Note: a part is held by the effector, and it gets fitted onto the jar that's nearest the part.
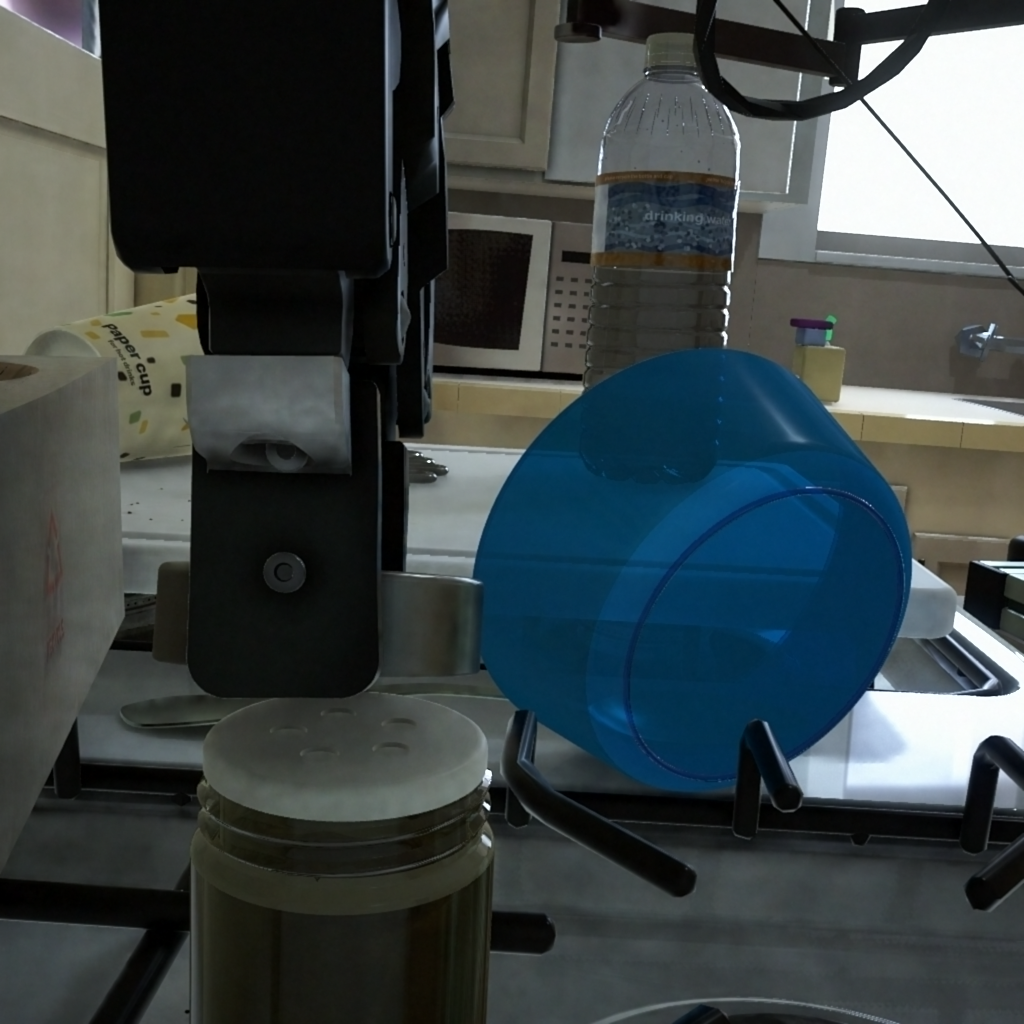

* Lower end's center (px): [318, 666]
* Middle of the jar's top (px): [347, 733]
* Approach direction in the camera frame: [-0.05, 0.98, 0.18]
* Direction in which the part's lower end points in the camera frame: [-0.05, 1.00, -0.08]
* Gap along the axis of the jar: 9.7 mm
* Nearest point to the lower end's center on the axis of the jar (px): [349, 667]
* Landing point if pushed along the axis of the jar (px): [317, 732]

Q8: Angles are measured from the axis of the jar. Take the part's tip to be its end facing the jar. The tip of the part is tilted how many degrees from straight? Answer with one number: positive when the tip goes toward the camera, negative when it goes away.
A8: +15°

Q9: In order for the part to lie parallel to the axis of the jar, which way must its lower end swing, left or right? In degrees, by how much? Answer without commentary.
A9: 2° right

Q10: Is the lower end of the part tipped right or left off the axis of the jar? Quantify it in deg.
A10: 2° left
